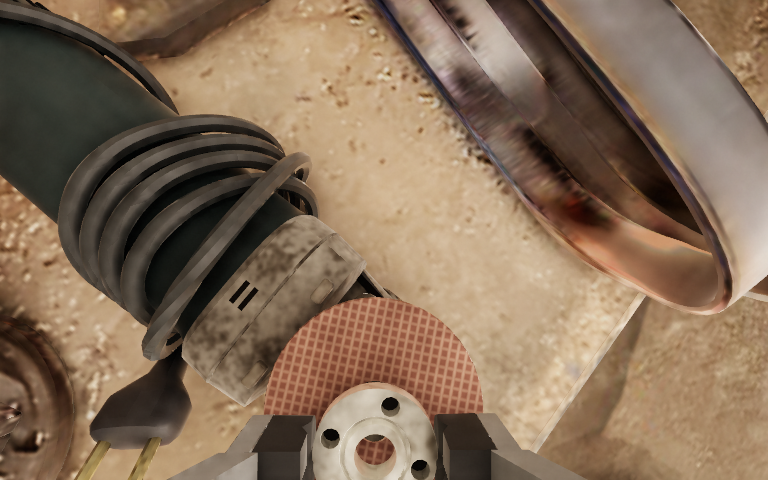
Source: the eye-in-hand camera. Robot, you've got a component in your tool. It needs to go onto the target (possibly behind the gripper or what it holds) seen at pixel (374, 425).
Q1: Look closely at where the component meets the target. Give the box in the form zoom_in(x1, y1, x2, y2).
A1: zoom_in(280, 280, 480, 480)
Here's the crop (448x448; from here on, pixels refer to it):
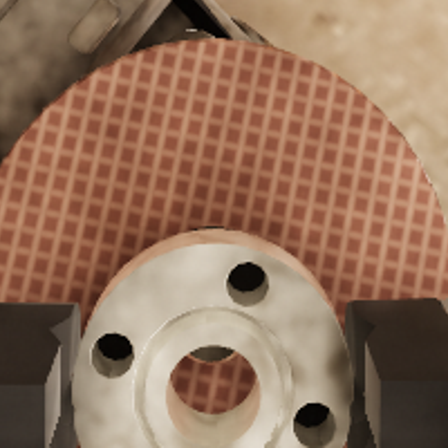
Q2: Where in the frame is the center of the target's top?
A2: x=211, y=326
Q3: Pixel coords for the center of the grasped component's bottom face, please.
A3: x=213, y=366
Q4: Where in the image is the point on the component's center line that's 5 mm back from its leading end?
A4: x=213, y=390
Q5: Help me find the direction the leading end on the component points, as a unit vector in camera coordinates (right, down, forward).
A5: [-0.02, 0.10, 0.99]
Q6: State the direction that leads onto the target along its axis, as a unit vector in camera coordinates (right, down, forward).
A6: [-0.03, 0.13, 0.99]
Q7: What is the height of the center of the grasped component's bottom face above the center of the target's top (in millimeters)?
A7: 0.7 mm
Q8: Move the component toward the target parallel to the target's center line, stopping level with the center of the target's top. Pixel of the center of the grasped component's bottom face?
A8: x=213, y=363
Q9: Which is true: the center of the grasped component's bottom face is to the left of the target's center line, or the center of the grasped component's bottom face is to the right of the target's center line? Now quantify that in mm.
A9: right, 0.2 mm
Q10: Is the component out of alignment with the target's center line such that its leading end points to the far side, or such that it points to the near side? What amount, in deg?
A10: near side, 1 deg
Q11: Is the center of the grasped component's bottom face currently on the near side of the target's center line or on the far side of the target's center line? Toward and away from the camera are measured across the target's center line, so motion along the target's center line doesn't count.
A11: far side
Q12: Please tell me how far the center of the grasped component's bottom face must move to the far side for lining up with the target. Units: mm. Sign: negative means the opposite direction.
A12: -4.0
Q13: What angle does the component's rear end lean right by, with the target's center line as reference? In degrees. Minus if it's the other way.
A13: 0
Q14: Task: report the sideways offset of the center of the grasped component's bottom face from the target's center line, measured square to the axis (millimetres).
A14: 4.0 mm
